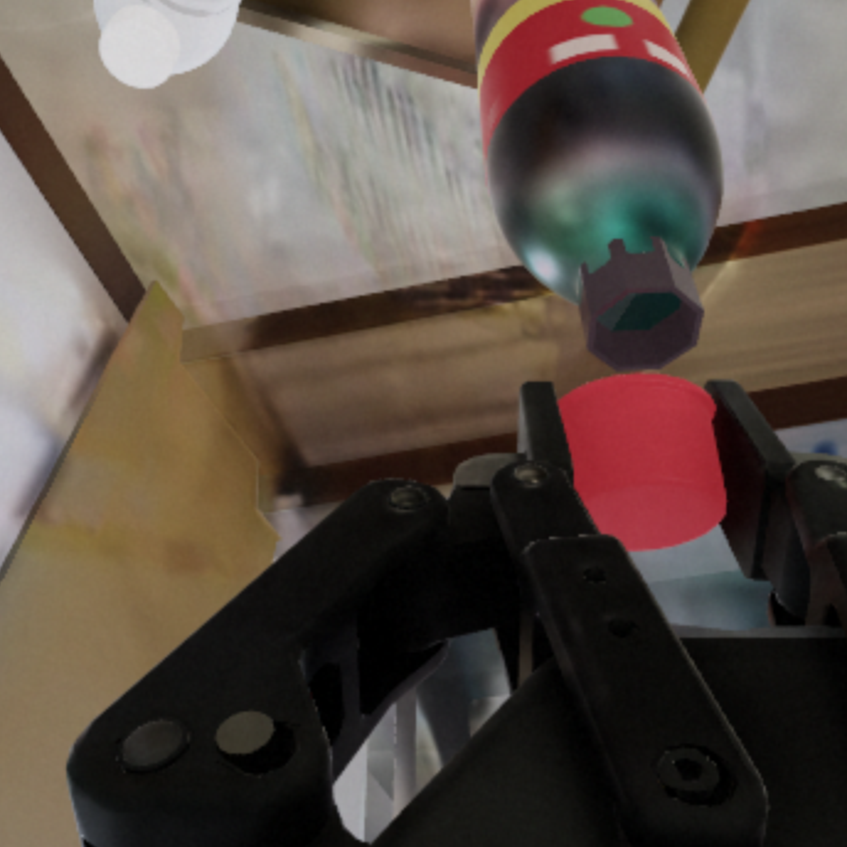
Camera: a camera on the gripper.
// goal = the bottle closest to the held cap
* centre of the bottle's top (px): (644, 331)
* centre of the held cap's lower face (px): (629, 421)
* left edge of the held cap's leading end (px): (546, 433)
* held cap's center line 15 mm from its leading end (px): (638, 490)
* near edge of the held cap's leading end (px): (614, 374)
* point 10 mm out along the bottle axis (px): (653, 363)
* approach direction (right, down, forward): [-0.04, -0.69, 0.72]
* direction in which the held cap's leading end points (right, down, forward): [0.01, -0.80, 0.60]
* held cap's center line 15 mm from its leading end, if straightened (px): (644, 482)
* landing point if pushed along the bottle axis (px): (608, 332)
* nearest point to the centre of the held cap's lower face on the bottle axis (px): (669, 419)

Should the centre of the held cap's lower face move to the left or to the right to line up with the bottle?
right

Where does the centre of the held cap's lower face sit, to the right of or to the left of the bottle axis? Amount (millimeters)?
left, 7 mm

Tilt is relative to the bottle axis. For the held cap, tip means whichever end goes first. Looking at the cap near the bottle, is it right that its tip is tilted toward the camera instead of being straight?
Yes

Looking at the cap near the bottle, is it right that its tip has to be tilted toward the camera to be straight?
No

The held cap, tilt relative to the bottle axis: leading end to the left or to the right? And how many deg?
right, 5.5 deg

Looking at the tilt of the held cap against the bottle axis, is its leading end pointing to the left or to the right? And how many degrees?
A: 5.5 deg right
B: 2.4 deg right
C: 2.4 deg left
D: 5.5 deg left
A
